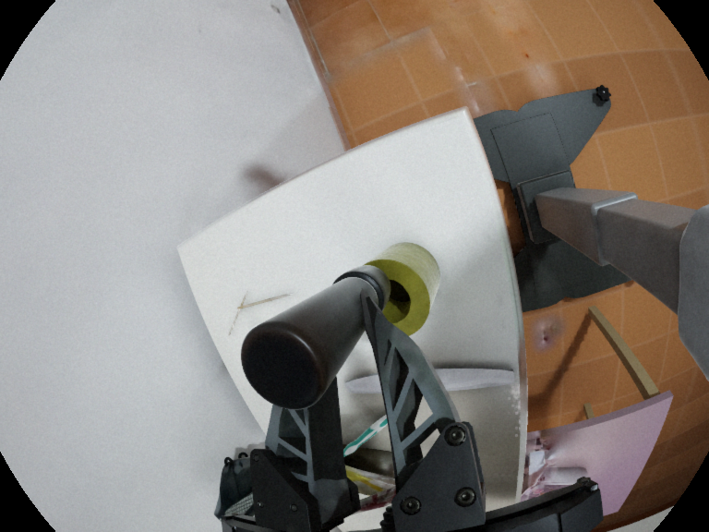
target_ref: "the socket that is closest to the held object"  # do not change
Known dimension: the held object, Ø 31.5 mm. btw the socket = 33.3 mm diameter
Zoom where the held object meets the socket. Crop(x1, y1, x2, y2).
crop(230, 190, 450, 410)
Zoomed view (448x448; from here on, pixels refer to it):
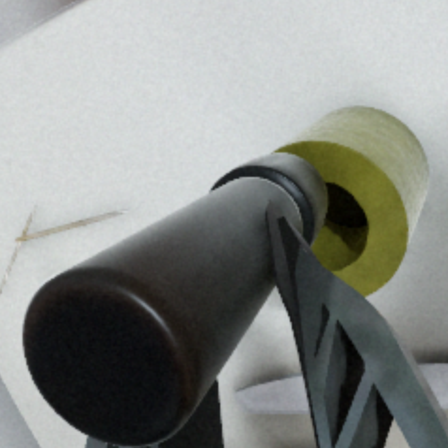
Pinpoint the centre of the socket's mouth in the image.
(319, 227)
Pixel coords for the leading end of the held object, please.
(281, 199)
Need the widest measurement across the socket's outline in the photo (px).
100 px
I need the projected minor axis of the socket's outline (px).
87 px
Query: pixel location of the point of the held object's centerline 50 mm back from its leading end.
(241, 237)
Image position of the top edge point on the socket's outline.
(322, 179)
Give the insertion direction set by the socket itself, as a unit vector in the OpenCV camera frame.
[0.40, -0.27, 0.88]
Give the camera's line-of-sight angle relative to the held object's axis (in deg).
15°
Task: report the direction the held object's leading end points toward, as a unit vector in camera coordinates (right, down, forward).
[0.24, -0.11, 0.96]
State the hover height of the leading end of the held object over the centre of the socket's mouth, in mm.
5 mm
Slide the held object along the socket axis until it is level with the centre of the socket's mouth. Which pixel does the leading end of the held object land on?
(287, 194)
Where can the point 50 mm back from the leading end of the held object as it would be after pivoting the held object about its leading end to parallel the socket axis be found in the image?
(210, 266)
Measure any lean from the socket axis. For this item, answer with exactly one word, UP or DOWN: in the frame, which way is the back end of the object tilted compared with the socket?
UP
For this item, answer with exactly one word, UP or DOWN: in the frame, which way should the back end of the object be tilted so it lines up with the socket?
DOWN
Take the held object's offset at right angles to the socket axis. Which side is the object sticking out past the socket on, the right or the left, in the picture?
left
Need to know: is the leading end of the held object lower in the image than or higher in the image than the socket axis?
Higher
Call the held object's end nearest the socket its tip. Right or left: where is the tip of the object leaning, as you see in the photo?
left
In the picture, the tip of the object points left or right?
left
